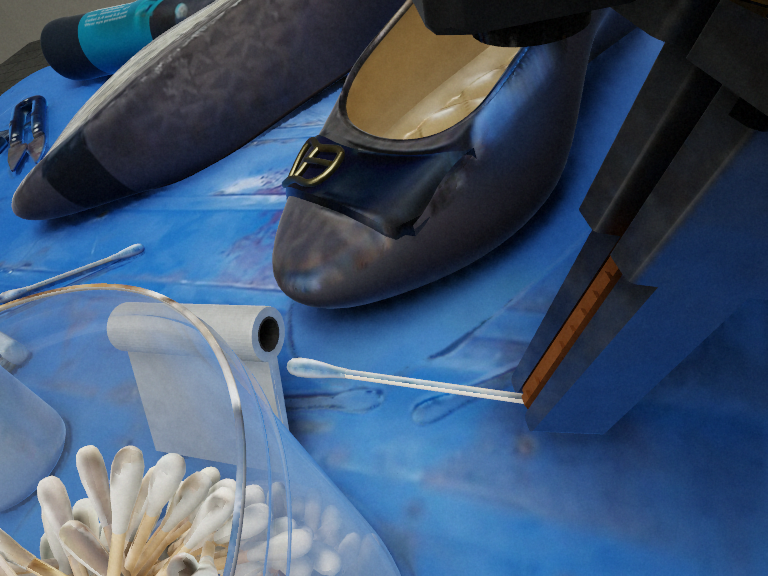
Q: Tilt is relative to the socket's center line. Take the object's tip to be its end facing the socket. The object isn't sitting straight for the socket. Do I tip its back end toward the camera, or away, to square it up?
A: Toward
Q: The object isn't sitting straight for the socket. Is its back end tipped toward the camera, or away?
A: Away
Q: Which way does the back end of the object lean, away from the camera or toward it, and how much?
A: Away from the camera, 7 degrees.
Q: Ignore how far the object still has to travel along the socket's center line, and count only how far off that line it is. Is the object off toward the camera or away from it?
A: away
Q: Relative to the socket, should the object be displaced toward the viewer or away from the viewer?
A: Toward the viewer
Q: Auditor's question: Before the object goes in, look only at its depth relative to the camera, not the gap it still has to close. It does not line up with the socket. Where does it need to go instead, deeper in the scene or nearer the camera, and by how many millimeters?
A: Nearer the camera, 5.2 mm
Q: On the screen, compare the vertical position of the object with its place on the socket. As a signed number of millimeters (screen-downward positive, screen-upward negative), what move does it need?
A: -7.0 mm
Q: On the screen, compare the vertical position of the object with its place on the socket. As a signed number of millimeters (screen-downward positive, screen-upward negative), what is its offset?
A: +7.0 mm
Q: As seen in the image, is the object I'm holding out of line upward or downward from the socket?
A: downward
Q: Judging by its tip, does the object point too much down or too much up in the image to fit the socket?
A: up
